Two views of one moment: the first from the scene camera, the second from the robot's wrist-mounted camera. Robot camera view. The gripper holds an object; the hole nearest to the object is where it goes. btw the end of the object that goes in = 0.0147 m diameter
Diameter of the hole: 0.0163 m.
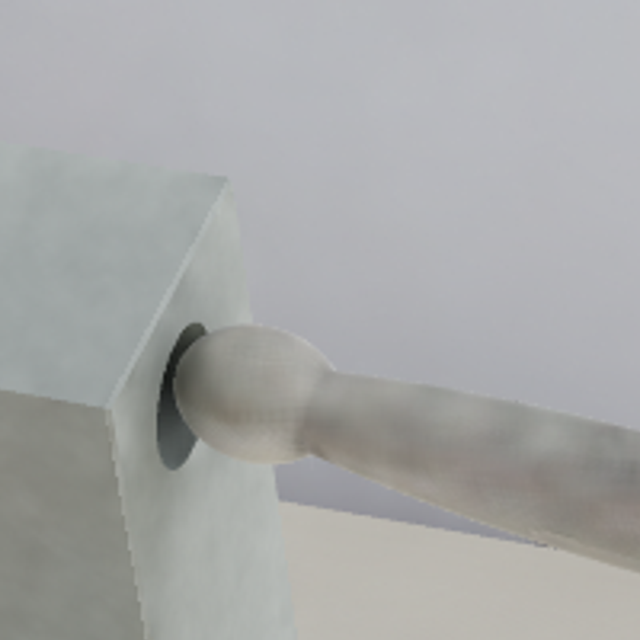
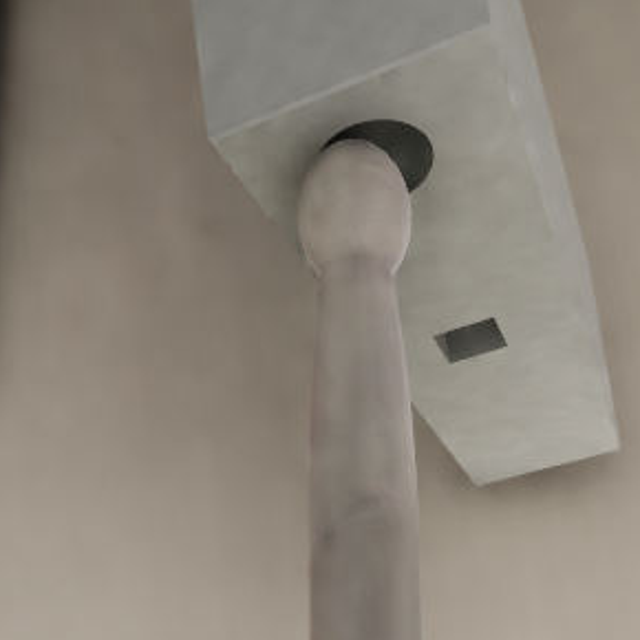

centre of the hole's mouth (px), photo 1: (184, 396)
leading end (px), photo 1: (180, 371)
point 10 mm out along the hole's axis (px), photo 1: (270, 411)
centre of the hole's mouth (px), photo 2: (374, 165)
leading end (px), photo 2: (352, 149)
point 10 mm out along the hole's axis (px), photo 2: (383, 233)
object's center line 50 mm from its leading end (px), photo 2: (362, 522)
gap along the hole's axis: 0.5 mm
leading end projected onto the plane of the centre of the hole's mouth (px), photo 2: (352, 145)
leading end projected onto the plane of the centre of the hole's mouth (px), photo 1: (175, 371)

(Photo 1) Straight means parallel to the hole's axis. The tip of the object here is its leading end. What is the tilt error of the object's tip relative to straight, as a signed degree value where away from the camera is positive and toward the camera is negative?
+4.2°

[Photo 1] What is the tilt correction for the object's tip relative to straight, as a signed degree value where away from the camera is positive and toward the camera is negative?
-4.2°

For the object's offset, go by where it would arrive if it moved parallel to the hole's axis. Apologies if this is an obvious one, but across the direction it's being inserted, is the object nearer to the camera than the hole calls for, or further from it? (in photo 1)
nearer

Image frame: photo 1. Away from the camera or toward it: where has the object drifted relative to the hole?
Toward it
